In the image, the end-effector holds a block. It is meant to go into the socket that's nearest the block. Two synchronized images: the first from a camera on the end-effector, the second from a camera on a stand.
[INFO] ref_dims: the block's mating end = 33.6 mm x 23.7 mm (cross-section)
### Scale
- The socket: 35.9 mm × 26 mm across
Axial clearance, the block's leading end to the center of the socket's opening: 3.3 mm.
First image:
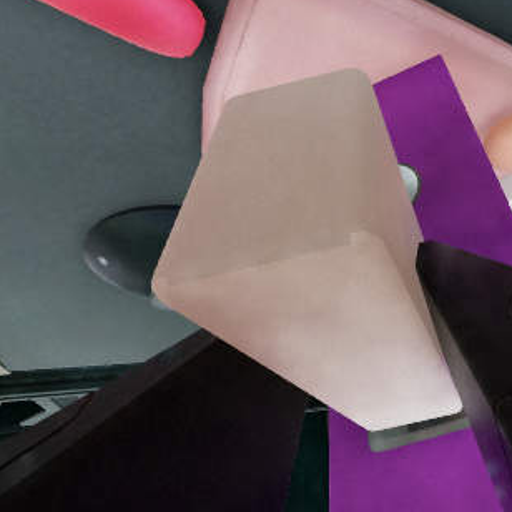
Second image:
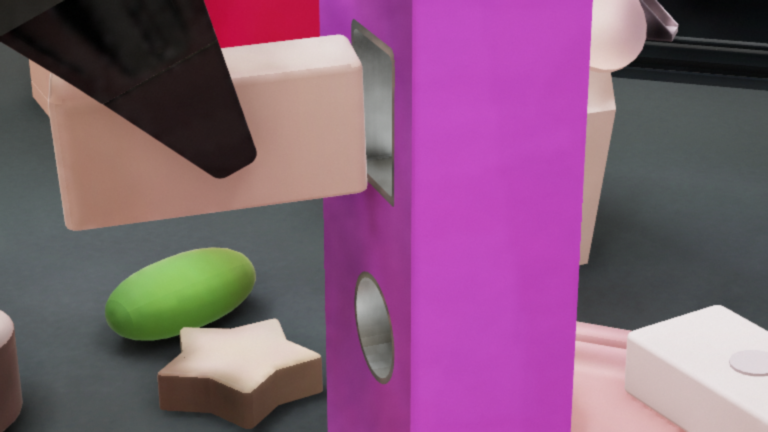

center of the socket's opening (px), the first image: [411, 352]
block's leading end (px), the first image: [407, 350]
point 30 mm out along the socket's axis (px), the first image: [361, 315]
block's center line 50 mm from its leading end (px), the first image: [341, 244]
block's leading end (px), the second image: [359, 111]
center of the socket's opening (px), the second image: [372, 111]
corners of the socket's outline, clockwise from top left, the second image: [353, 24], [392, 58], [392, 200], [354, 160]
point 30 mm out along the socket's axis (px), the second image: [252, 128]
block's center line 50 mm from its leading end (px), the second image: [150, 137]
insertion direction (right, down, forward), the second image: [0.93, -0.15, 0.32]
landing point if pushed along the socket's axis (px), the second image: [372, 109]
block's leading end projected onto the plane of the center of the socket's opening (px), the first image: [412, 354]
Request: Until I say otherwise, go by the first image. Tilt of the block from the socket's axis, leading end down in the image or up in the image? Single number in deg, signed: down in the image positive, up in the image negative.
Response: 4
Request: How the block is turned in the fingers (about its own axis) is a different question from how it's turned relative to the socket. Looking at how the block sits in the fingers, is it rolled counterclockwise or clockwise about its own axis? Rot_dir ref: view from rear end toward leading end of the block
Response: clockwise
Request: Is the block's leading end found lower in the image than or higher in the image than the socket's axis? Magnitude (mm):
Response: lower, 0.4 mm
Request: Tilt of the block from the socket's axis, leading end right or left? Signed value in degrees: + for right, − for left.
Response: -8
